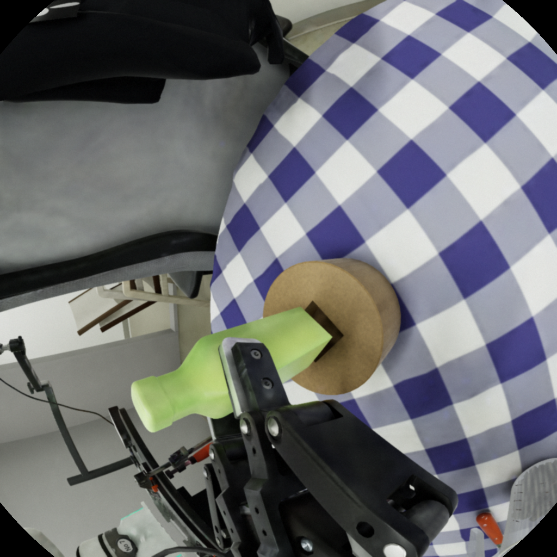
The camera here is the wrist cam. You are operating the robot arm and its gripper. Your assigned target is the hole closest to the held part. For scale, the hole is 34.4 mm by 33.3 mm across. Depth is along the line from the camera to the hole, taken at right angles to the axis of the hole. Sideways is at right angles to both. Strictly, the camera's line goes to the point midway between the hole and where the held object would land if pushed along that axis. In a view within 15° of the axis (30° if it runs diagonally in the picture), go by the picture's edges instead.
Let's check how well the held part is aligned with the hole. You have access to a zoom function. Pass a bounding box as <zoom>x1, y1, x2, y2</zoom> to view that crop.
<zoom>110, 220, 380, 490</zoom>
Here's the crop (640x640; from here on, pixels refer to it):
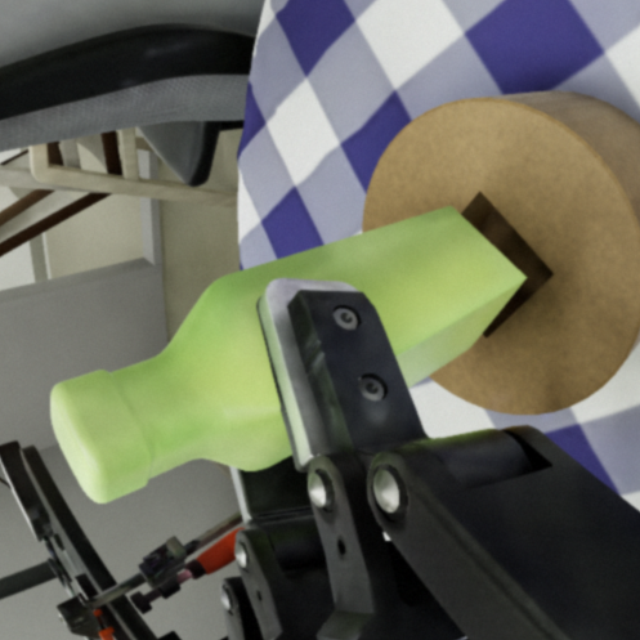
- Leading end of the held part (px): (465, 276)
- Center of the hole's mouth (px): (483, 267)
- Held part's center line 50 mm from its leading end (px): (348, 335)
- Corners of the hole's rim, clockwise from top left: (479, 190), (554, 274), (486, 338), (422, 260)
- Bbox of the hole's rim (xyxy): [422, 190, 554, 338]
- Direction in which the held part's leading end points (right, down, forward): [0.64, -0.11, 0.76]
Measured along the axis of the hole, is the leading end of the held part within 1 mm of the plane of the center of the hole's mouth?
No
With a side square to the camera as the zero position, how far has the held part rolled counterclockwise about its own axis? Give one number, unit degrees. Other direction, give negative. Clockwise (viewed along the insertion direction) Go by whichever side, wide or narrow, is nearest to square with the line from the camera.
+21
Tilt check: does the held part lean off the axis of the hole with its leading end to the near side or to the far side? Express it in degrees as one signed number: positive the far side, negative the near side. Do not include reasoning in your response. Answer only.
0
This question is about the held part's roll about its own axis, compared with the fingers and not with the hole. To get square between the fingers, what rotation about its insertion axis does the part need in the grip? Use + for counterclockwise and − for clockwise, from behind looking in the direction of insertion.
-3°
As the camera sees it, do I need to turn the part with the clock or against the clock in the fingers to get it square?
with
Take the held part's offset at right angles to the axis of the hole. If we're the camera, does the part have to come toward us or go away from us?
toward us
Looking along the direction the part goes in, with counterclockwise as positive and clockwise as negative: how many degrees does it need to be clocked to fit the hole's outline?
-6°
